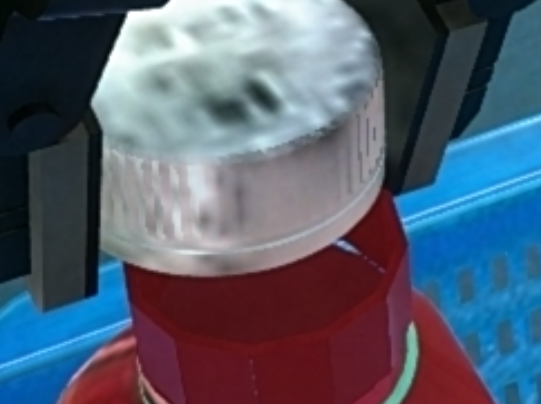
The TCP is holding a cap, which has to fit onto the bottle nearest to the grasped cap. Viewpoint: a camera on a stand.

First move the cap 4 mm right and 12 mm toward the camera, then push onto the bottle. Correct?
Not yet. Tilt the cap's tail end 3.4° left, pivoting on its lower end. Then make that move, and guide it straight on.
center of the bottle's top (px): [264, 245]
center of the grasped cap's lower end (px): [222, 163]
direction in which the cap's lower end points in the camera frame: [-0.04, 0.82, 0.58]
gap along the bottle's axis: 3 mm
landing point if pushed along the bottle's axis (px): [224, 183]
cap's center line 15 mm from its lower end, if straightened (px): [208, 69]
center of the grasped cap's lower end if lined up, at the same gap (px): [261, 225]
